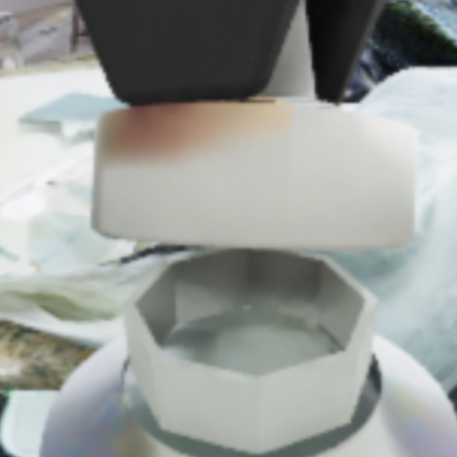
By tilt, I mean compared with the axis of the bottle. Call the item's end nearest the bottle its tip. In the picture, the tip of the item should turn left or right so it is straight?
right

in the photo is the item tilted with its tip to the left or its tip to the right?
left

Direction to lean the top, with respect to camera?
Toward the camera.

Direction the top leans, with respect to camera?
Away from the camera.
